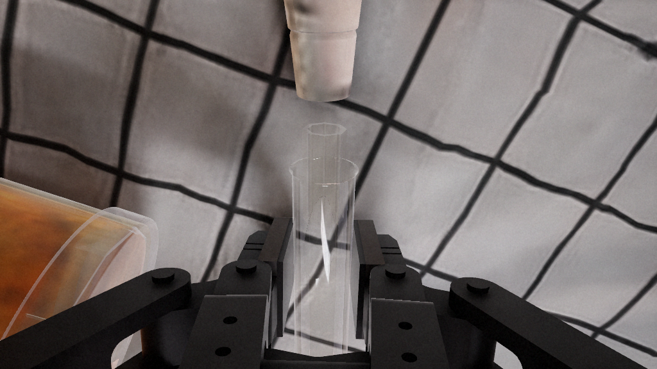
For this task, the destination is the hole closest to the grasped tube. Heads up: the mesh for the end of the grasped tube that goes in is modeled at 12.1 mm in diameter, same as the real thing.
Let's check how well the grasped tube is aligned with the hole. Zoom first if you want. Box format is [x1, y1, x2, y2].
[190, 20, 450, 280]
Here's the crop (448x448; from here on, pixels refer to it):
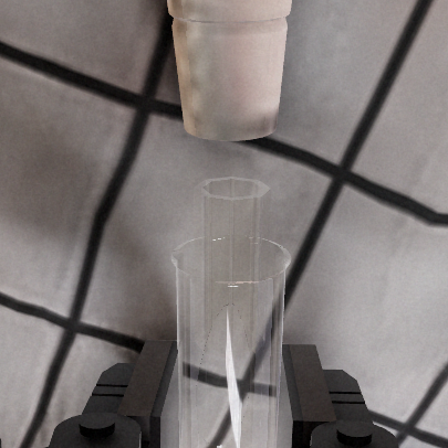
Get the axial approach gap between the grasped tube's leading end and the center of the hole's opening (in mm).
10.5
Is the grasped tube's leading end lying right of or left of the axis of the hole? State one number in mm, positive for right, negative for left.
0.2
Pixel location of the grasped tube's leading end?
(232, 187)
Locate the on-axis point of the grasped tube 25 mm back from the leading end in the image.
(230, 319)
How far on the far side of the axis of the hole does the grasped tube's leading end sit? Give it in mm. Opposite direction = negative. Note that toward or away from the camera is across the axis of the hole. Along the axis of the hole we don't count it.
1.6
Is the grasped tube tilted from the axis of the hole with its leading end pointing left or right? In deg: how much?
1.3° right
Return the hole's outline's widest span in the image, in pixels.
82
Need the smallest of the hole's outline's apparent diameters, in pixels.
22
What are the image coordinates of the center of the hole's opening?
(230, 129)
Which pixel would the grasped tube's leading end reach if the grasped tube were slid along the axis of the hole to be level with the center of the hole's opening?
(231, 126)
